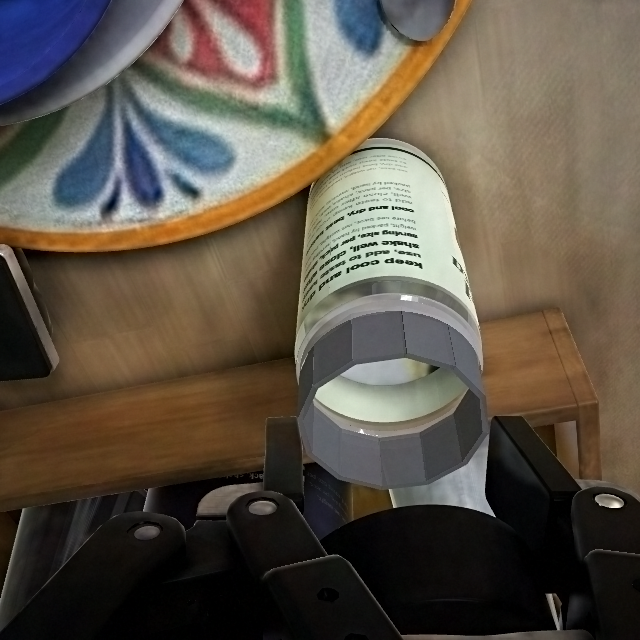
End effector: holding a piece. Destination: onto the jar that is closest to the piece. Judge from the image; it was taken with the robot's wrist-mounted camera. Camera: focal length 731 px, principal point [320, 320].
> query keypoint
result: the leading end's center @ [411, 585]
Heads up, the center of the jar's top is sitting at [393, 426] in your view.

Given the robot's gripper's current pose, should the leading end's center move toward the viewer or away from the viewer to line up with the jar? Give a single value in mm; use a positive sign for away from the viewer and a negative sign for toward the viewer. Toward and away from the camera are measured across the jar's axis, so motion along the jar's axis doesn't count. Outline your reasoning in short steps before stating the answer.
Leading end at [411, 585], jar at [393, 426]
Gap along the axis ≈ 31.7 mm
Pushed straight on, it lands at [400, 464]
Its miss has a component of 38.3 px away from the viewer
Scale that way ≈ 3.03 px/mm
Offset = 38.3 / 3.03 = 12.6 mm
Final answer: -12.6
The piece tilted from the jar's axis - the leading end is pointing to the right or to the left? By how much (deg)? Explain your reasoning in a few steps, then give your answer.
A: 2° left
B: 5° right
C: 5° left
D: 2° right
Leading end at [411, 585]
10 mm back along its center line: [420, 632]
If it were straight, that would be at [416, 632]
The difference has a component of 4.2 px to the right
At about 5.34 px/mm, that's 4.2 / 5.34 = 0.8 mm
Its tail end leans asin(0.8 / 10) = 5° that way, so its leading end points to the left
Final answer: C
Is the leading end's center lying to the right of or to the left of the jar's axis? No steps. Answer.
Right
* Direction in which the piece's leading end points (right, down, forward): [-0.06, -0.58, 0.81]
